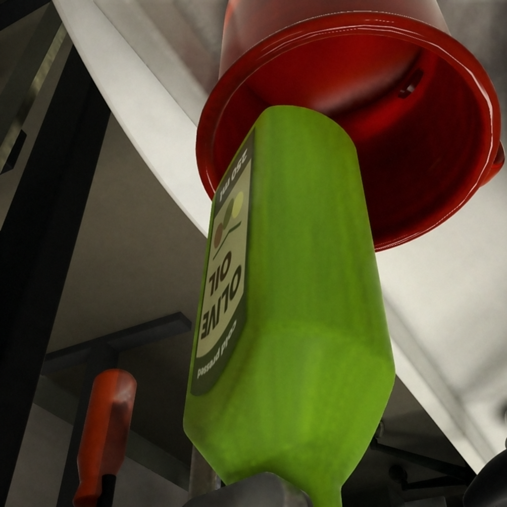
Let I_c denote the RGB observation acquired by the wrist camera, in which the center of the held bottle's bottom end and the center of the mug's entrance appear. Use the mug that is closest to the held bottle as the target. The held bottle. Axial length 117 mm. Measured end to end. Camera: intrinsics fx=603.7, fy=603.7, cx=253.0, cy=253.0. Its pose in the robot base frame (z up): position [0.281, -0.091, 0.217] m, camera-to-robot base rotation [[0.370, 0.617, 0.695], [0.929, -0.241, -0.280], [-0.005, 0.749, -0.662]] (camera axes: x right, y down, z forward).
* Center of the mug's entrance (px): (343, 161)
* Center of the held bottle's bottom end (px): (281, 173)
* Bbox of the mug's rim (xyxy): [210, 34, 483, 250]
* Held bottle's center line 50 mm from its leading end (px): (282, 300)
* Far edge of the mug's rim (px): (347, 250)
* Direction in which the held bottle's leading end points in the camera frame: [0.03, -0.66, 0.75]
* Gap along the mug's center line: 13 mm
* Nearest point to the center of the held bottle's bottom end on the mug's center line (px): (347, 190)

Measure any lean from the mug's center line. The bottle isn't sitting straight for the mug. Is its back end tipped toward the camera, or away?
Toward

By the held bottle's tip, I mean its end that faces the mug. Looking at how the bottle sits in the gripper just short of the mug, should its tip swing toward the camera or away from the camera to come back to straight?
Its tip should swing 7.6° toward the camera.

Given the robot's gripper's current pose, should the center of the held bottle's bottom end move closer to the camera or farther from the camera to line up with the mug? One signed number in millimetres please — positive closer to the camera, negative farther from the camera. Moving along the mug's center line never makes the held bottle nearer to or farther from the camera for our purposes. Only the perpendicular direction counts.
-9

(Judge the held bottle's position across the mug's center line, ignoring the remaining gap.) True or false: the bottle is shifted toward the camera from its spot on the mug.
True

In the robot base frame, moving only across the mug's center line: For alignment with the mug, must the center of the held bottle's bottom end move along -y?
No

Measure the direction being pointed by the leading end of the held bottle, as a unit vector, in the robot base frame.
[0.13, -0.03, -0.99]

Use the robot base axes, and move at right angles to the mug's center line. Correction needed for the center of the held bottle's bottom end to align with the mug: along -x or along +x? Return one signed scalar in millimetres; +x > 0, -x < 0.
13
